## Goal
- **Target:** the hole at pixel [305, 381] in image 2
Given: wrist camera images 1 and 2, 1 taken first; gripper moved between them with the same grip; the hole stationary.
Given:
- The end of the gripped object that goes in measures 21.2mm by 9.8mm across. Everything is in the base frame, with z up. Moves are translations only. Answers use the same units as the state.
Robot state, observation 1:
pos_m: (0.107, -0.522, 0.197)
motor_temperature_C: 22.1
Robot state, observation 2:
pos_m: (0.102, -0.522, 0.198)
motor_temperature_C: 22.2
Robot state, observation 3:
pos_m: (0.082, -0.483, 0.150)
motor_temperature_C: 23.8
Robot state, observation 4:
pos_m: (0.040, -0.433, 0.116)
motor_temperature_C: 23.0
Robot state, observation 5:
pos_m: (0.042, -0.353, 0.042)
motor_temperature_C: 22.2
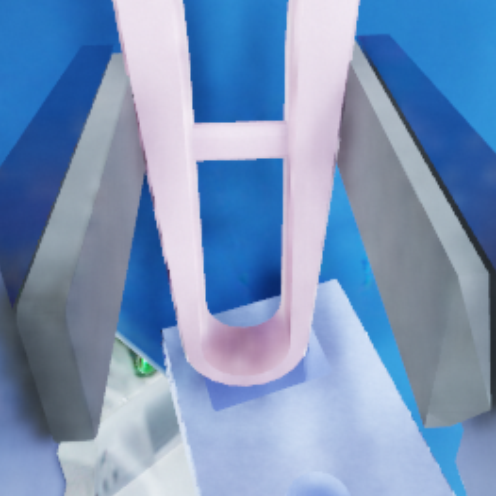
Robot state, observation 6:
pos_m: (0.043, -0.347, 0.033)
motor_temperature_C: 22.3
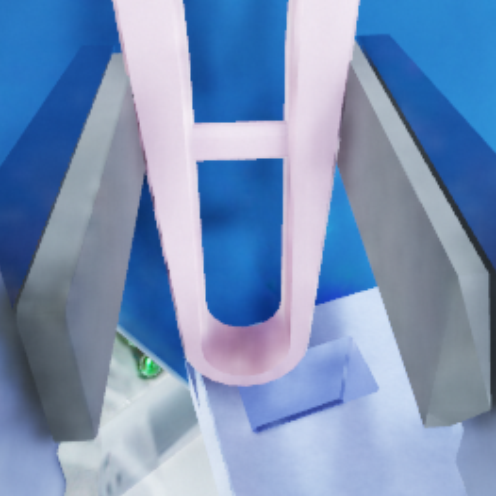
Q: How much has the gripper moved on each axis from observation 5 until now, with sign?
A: (0.001, 0.006, -0.009)
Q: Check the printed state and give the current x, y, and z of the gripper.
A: (0.043, -0.347, 0.033)
